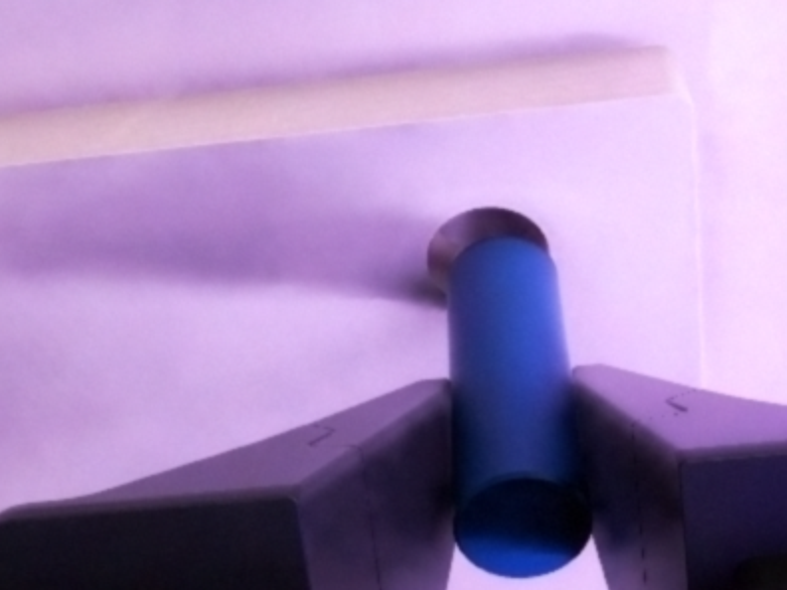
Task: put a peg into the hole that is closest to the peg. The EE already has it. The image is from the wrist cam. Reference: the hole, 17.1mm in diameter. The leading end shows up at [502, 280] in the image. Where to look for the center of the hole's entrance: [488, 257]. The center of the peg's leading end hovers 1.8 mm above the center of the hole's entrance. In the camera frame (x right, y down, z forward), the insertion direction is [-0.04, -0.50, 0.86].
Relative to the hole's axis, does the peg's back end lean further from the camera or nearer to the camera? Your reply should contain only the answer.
nearer
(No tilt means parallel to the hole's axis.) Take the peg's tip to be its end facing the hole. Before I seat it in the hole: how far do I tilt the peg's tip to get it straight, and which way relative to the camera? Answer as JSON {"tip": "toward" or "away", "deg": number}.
{"tip": "toward", "deg": 4}
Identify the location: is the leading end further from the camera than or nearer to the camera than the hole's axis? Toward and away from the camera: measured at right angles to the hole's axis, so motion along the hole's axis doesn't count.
further
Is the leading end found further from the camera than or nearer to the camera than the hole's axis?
further
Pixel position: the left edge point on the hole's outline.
[427, 262]
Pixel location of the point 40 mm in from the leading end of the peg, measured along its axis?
[518, 471]
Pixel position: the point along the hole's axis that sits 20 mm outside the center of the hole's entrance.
[494, 350]
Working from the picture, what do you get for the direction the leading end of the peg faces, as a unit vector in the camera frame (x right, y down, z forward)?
[-0.04, -0.45, 0.89]
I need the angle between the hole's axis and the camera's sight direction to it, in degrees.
37°
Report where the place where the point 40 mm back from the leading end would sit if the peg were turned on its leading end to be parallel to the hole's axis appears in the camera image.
[518, 488]
